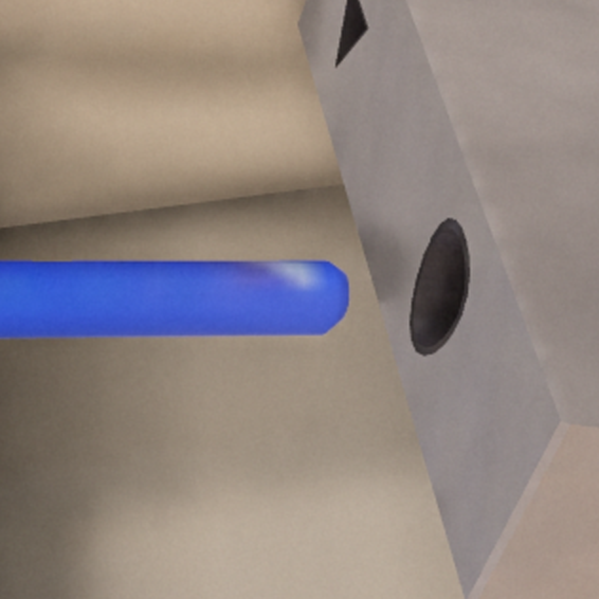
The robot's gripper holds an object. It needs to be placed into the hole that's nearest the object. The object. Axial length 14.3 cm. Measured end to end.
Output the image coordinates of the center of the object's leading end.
(346, 298)
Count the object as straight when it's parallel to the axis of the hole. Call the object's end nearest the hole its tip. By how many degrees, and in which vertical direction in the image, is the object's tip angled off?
7° up
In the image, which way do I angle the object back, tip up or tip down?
Tip down
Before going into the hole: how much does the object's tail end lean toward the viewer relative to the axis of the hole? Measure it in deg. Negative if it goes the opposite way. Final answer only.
-3
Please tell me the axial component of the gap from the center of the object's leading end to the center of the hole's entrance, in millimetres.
10.3 mm
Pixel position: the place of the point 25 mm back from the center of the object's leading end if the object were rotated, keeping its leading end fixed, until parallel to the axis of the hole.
(75, 264)
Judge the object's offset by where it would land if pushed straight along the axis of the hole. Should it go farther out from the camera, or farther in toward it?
Farther out from the camera, 3.8 mm.
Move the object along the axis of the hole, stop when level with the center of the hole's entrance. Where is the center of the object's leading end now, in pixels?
(451, 312)
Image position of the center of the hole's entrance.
(438, 292)
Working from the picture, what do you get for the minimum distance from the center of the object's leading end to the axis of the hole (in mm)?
4.2 mm
